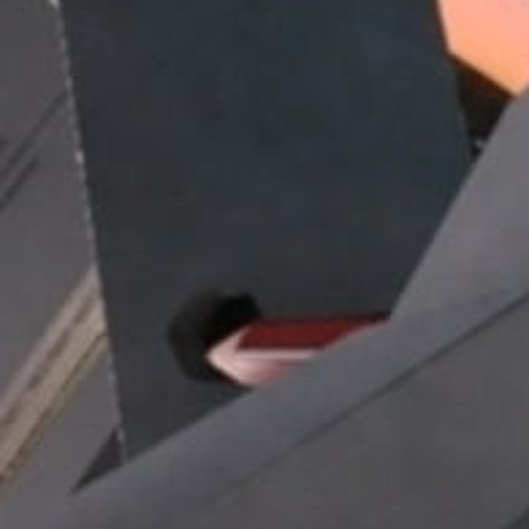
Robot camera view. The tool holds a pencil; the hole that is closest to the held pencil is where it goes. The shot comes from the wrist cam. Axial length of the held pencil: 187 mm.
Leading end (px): [207, 355]
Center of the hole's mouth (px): [217, 334]
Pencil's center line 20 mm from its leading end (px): [272, 354]
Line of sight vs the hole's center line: 8 deg
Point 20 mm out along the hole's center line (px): [190, 331]

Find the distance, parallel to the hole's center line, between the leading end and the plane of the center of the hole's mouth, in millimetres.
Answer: Hard to tell when looking along the axis: probably 0 to 12 mm. A look from the side would help.
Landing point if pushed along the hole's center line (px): [218, 355]
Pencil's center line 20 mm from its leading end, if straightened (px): [178, 355]

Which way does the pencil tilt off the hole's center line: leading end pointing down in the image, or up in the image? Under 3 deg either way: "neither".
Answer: neither

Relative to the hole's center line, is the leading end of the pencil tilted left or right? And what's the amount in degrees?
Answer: Left, 26 deg

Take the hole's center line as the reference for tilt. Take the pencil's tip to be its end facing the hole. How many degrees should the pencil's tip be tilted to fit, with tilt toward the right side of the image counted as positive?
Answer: 26°

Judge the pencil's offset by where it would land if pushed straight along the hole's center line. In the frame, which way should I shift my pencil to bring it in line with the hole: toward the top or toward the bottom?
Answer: top

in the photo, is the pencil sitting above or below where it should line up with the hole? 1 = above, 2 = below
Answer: 2
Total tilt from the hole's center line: 26 deg
